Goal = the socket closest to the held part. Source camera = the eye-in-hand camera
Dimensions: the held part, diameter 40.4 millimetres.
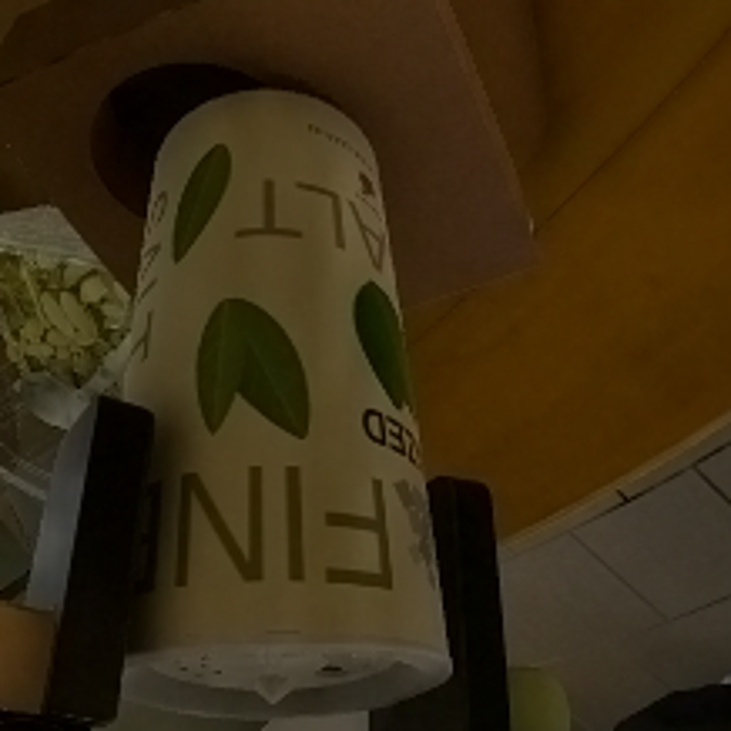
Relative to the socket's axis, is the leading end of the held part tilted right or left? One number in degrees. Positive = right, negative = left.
-3

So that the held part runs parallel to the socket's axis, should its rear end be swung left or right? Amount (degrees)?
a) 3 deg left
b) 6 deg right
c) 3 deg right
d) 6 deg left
a

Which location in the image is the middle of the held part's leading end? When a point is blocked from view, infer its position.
(265, 173)

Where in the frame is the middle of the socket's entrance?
(197, 156)

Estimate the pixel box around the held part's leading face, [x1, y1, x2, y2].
[157, 84, 374, 247]

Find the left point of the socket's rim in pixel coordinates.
(89, 141)

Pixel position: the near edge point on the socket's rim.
(206, 63)

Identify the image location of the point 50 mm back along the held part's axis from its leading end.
(267, 405)

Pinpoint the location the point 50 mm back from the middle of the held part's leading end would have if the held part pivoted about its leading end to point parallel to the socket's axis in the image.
(250, 400)

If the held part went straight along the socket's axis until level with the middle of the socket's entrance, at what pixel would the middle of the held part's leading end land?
(266, 162)

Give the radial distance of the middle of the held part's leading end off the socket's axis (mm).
13 mm
